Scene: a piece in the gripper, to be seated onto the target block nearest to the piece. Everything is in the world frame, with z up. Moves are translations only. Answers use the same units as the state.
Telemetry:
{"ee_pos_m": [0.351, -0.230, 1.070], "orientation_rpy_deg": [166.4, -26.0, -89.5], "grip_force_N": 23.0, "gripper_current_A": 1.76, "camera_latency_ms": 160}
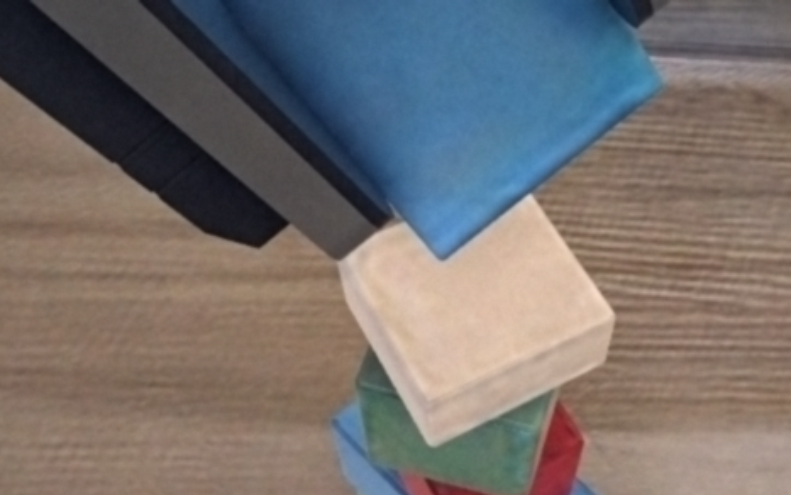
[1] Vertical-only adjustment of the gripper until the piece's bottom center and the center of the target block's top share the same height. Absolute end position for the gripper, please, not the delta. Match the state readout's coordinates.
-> [0.351, -0.230, 1.034]
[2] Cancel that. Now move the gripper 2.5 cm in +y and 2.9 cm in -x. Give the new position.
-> [0.322, -0.205, 1.070]
